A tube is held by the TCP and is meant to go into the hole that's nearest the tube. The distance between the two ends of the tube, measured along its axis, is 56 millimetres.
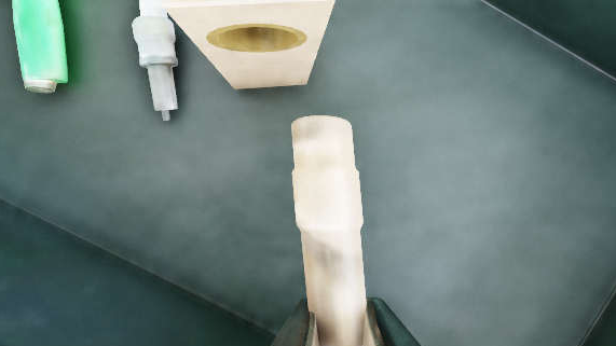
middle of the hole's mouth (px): (258,39)
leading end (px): (320,121)
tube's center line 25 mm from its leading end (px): (329,223)
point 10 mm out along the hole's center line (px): (263,82)
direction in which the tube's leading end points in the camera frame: [-0.08, -1.00, 0.03]
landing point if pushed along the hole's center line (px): (313,34)
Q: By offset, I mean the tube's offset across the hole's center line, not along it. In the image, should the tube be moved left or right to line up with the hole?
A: Left
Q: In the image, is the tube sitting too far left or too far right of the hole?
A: Right
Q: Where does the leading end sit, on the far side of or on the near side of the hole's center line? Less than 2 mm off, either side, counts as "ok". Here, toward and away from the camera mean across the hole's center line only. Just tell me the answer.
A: ok
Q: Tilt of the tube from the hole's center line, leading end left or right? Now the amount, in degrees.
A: 0.8° right
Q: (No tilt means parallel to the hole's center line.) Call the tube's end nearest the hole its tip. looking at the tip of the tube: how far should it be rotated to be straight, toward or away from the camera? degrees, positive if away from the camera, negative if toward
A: -9.3°
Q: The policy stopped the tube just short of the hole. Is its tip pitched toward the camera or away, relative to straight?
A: Its tip is pitched away from the camera.
